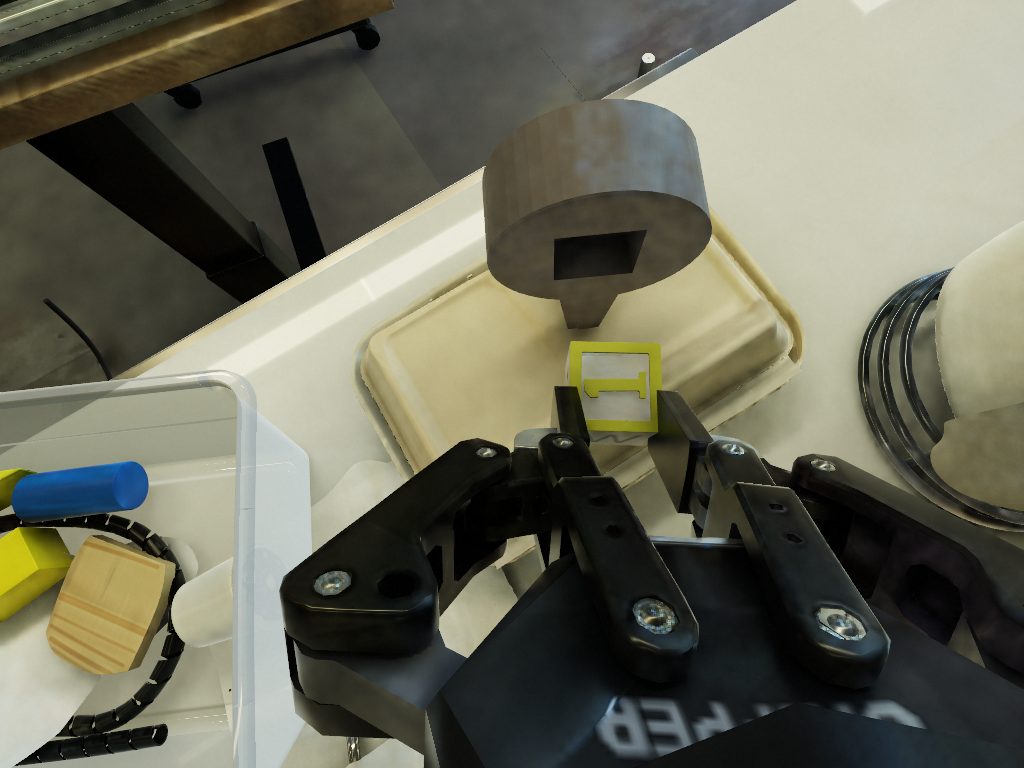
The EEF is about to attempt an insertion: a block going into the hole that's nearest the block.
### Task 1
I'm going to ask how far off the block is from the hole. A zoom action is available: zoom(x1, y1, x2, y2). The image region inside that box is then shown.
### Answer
zoom(460, 140, 830, 510)
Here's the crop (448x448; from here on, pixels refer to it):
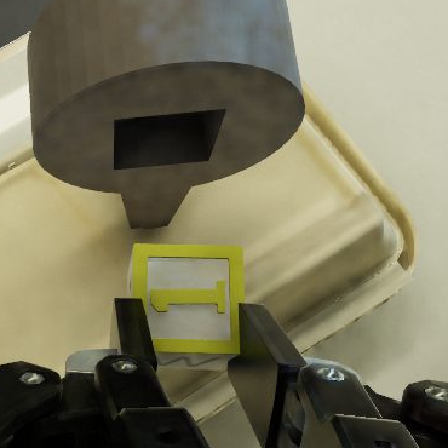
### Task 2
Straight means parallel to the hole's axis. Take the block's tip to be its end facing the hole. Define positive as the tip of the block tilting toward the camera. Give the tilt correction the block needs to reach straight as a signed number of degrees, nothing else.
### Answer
1.8
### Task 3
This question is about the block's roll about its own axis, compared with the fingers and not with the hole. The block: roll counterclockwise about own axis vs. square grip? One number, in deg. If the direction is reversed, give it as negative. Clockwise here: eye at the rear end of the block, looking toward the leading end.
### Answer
3.2
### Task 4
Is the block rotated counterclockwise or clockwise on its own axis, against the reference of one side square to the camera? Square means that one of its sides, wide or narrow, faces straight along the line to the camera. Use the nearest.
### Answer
clockwise
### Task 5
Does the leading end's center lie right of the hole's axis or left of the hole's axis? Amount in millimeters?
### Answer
0 mm
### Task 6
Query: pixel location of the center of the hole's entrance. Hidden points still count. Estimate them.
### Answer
(165, 142)
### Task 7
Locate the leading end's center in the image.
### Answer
(180, 262)
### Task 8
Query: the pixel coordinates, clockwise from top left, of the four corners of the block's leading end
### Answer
(133, 243), (242, 245), (219, 277), (127, 275)
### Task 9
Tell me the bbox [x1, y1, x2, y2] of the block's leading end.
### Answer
[127, 243, 242, 277]
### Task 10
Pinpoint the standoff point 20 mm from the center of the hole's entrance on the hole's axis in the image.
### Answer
(172, 203)
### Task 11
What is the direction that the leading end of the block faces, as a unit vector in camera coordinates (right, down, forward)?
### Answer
[0.04, -0.97, 0.25]
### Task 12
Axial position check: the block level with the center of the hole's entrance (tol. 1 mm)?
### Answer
no
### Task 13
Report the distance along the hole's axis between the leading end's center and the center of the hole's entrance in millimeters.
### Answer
39 mm
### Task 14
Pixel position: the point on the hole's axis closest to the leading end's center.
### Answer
(179, 263)
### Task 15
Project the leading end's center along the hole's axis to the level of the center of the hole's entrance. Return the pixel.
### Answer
(165, 139)
